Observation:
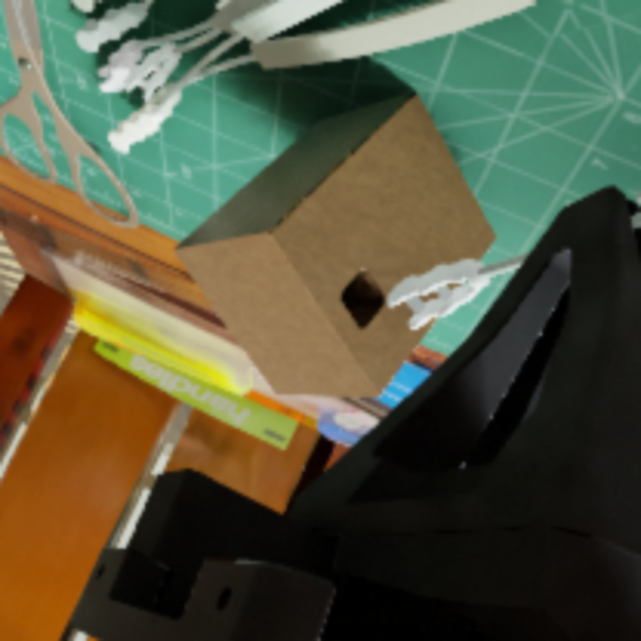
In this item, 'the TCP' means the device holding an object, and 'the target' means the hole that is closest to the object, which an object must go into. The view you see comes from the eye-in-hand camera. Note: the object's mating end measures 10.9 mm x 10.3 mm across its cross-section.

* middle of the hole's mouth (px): [363, 298]
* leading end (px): [405, 305]
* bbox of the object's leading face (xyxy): [381, 279, 428, 331]
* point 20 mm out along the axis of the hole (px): [417, 293]
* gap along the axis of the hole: 23.9 mm
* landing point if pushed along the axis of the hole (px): [340, 310]

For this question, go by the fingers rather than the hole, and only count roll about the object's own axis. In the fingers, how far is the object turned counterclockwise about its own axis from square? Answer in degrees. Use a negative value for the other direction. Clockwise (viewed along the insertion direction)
-18

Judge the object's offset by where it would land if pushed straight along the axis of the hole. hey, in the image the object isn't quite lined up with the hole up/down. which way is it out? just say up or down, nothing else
down

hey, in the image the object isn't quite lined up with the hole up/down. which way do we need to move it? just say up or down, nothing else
up

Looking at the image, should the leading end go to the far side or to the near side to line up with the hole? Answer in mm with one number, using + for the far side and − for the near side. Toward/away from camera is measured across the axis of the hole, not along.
8.9

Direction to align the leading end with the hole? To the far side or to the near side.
far side

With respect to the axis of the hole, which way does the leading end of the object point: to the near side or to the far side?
far side

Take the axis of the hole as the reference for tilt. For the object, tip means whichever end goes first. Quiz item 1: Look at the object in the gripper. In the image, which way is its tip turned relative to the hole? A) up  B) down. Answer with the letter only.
B

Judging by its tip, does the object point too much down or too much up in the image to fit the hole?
down
